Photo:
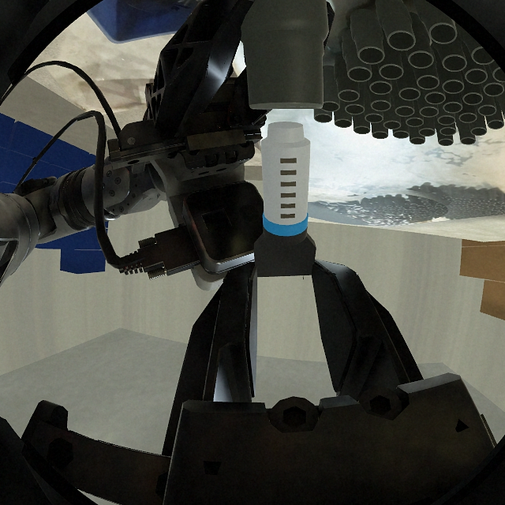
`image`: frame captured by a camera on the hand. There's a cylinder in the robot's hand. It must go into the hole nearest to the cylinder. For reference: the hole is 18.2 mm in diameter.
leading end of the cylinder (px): (285, 124)
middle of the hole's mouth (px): (286, 107)
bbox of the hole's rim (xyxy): [253, 106, 318, 108]
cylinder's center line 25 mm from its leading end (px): (285, 200)
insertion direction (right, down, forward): [-0.06, -0.87, -0.50]
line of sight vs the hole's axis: 88 deg
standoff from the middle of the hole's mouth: 5.1 mm
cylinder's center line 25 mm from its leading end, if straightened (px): (287, 205)
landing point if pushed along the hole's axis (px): (284, 107)
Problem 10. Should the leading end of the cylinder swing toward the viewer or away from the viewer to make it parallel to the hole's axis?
away
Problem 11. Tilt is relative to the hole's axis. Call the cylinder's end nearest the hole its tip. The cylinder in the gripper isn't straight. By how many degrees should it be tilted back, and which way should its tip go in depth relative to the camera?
10°, tip away from the camera
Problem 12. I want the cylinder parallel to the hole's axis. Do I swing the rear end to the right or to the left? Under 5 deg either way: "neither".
neither
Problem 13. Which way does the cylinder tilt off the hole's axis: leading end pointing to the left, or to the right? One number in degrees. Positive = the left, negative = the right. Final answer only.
-1
